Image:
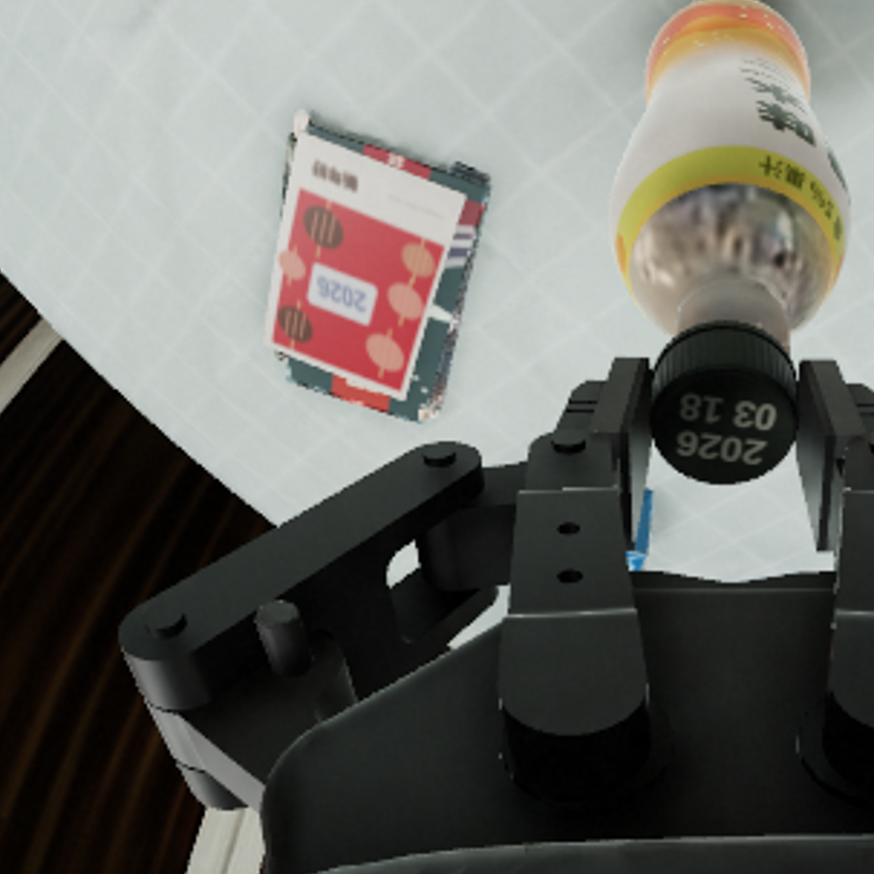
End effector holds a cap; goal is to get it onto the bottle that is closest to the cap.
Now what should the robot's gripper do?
Swing the cap's back end 9° to the far side, pivoting on its leading end. Shift the cap 2.0 mm right. Then slide it straight on.
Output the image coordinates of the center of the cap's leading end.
(724, 384)
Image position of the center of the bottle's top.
(733, 367)
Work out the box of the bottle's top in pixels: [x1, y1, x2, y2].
[674, 321, 791, 410]
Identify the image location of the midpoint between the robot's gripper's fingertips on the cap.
(724, 416)
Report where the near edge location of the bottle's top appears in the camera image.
(732, 320)
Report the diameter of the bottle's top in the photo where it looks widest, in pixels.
116 px
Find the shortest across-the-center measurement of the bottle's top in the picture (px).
88 px
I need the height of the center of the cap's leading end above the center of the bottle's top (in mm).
5.3 mm
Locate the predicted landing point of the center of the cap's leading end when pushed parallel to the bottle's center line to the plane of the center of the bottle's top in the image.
(723, 367)
